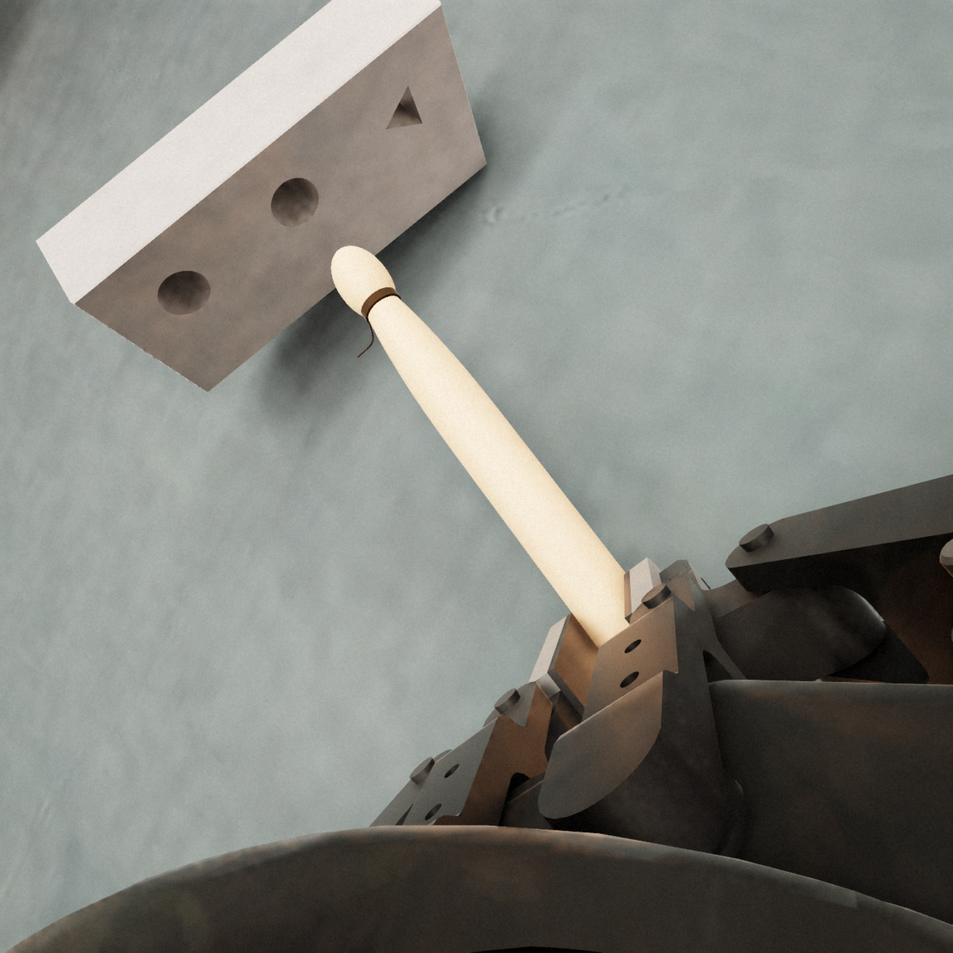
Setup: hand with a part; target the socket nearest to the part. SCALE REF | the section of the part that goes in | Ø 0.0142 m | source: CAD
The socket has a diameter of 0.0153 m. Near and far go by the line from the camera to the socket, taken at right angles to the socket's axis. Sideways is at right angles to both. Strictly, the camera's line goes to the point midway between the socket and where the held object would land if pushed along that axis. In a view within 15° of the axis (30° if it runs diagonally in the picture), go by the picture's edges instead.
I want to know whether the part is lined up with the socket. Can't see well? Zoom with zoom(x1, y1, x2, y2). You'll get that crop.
zoom(160, 100, 440, 380)
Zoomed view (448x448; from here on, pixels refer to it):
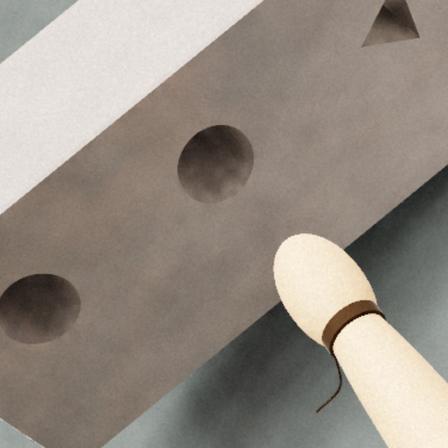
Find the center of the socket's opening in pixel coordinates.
(216, 165)
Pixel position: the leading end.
(289, 244)
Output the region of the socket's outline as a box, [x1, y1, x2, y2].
[177, 124, 253, 203]
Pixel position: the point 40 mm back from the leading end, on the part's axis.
(419, 415)
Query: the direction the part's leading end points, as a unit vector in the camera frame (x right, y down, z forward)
[-0.58, -0.78, 0.22]
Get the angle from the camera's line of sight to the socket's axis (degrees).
40 degrees
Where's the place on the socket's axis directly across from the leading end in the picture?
(293, 252)
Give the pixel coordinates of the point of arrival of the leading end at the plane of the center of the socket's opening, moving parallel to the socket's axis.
(211, 157)
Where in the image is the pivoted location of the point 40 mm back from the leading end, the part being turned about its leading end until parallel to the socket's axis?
(418, 391)
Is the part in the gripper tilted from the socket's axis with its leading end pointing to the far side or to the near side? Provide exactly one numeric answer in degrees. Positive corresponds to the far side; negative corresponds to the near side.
-9
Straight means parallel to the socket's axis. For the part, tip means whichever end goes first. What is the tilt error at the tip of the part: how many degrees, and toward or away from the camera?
9° toward the camera
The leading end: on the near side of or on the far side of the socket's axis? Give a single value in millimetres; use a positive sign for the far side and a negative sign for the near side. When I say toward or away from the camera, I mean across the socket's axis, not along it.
-2.0
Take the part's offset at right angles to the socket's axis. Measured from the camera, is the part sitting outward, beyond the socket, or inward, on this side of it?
Inward
